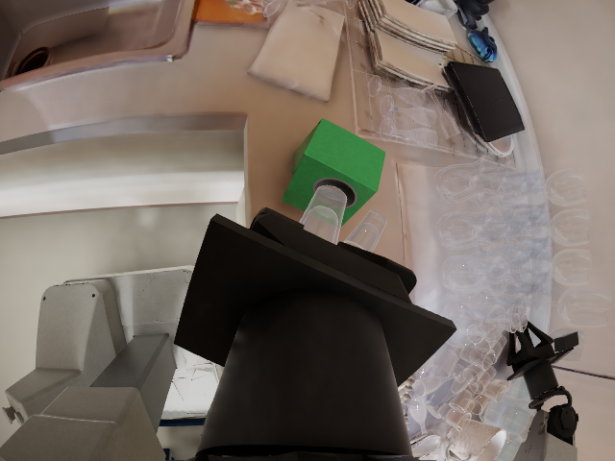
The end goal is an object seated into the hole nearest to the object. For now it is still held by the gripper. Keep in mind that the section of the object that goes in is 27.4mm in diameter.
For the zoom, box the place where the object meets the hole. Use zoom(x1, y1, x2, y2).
zoom(280, 130, 390, 240)
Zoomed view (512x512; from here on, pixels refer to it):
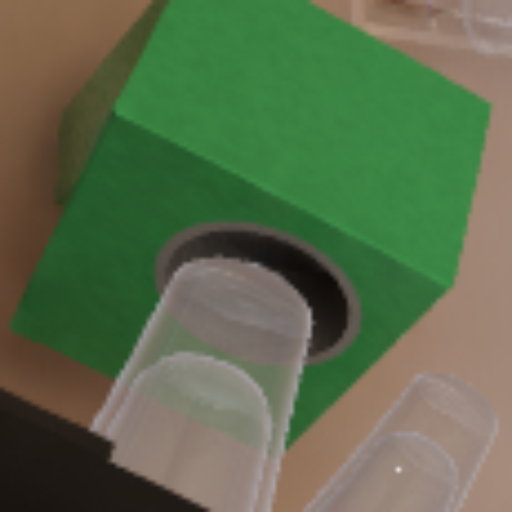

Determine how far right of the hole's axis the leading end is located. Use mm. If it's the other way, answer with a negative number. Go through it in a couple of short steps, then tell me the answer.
Leading end at (242, 302), hole at (256, 298)
Gap along the axis ≈ 2.2 mm
Pushed straight in, it lands at (246, 292)
Its miss has a component of 11.7 px left
Scale that way ≈ 6.03 px/mm
Offset = 11.7 / 6.03 = 1.9 mm
=> -1.9
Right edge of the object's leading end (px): (312, 328)
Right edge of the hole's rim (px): (345, 330)
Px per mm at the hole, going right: 6.0
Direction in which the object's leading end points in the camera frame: [0.34, -0.84, 0.43]
